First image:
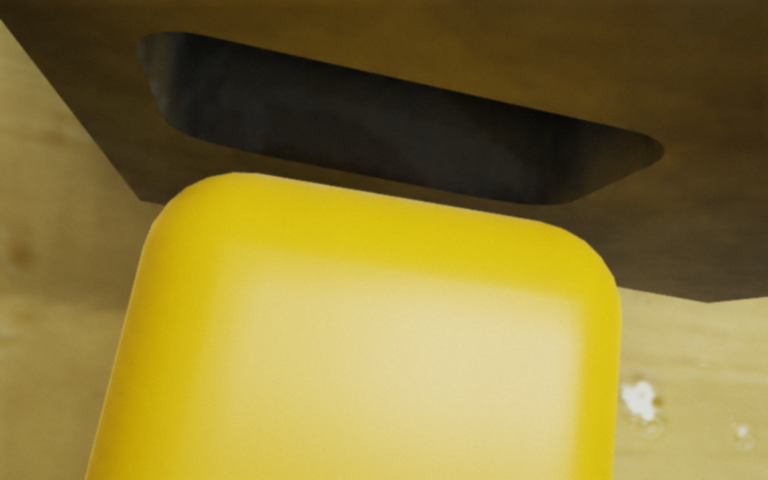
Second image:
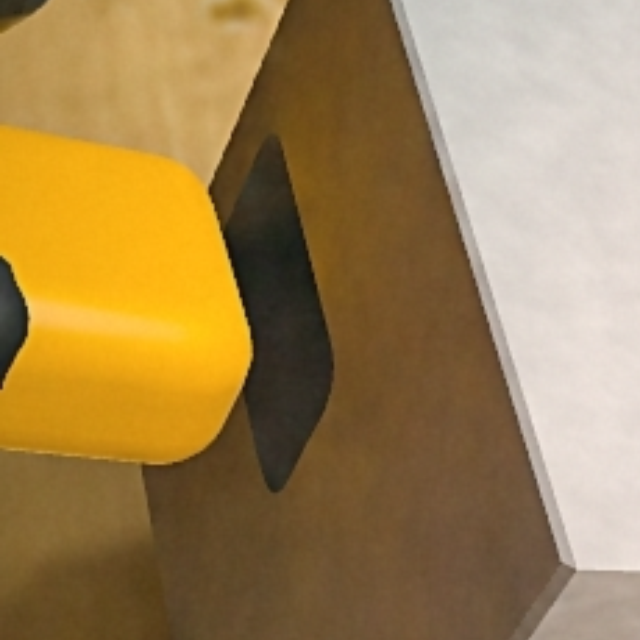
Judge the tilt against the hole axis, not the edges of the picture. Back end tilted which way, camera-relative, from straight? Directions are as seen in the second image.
Toward the camera.
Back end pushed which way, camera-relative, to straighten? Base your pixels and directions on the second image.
Away from the camera.
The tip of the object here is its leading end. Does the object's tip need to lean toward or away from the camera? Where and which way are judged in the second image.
It needs to lean toward the camera.
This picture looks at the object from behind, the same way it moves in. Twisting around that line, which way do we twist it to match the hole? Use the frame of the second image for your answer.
Clockwise.
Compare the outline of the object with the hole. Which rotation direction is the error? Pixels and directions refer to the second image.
Counterclockwise
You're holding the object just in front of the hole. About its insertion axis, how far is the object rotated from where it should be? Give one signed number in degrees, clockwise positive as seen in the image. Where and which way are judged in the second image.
-7°
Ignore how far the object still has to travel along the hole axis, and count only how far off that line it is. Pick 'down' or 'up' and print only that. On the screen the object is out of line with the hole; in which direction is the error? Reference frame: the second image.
down
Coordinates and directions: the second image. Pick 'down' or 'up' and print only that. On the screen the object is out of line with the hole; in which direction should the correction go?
up
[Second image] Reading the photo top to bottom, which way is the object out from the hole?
Toward the bottom
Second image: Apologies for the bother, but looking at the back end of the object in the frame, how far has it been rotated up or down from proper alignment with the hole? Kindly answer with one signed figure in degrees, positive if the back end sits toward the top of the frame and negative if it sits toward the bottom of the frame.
+3°
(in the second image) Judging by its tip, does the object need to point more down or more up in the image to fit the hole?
up
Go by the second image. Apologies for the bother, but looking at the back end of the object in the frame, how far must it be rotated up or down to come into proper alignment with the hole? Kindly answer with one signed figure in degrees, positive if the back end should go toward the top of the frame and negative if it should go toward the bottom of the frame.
-3°
